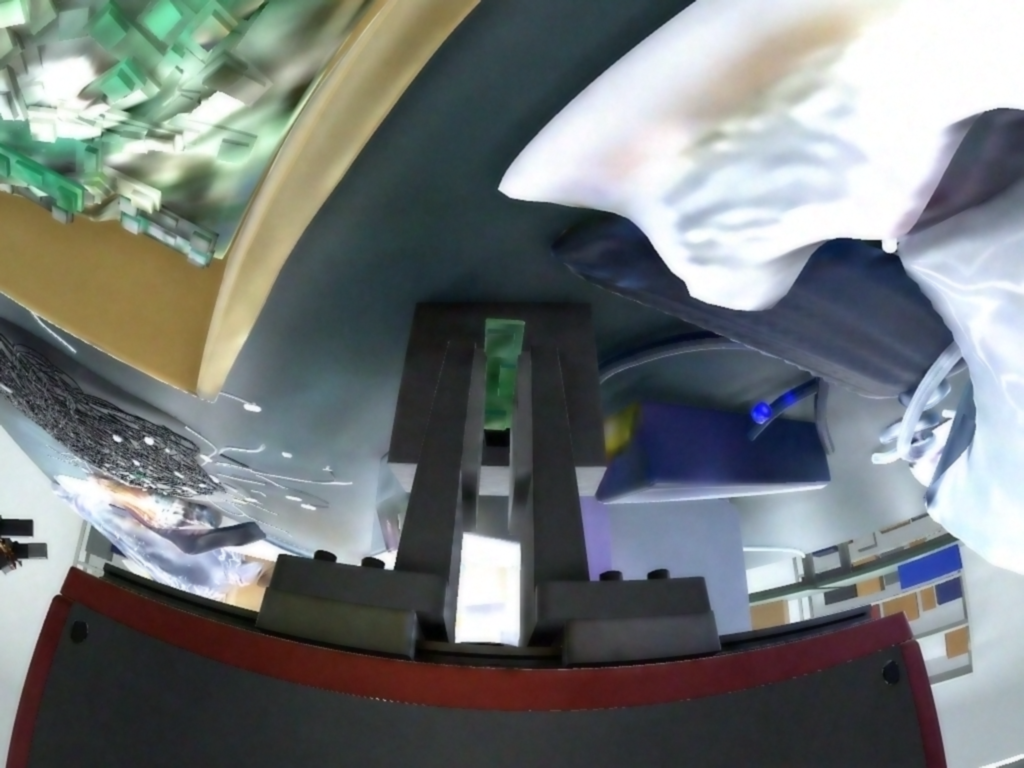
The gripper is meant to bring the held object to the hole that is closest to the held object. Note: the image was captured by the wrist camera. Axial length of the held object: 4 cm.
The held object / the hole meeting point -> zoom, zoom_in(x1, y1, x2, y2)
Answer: zoom_in(450, 340, 600, 490)
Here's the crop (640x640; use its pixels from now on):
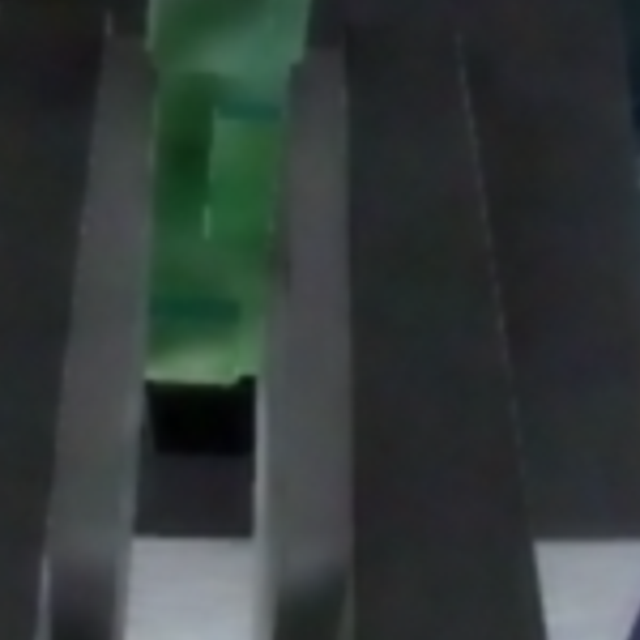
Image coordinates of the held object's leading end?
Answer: x=200, y=375
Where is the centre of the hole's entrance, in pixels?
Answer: x=212, y=423
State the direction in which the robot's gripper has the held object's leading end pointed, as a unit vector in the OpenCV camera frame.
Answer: [-0.07, 0.66, 0.75]
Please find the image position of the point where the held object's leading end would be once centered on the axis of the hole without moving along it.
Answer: x=204, y=332
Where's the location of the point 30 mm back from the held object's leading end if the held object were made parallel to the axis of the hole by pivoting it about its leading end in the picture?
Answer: x=176, y=125
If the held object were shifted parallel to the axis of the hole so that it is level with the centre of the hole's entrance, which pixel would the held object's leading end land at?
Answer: x=209, y=463
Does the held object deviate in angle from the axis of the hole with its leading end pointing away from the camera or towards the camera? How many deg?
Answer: towards, 8°
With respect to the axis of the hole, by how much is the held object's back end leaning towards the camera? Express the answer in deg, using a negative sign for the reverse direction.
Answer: -8
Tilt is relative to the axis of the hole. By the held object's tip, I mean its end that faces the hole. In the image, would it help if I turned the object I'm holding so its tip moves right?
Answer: Yes
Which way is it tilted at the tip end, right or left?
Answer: left
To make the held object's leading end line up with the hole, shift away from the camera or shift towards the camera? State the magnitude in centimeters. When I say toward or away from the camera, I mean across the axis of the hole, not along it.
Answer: away, 0.33 cm
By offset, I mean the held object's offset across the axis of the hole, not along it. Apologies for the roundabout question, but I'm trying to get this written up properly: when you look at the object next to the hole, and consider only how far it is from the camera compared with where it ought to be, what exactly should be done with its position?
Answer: Move it farther from the camera
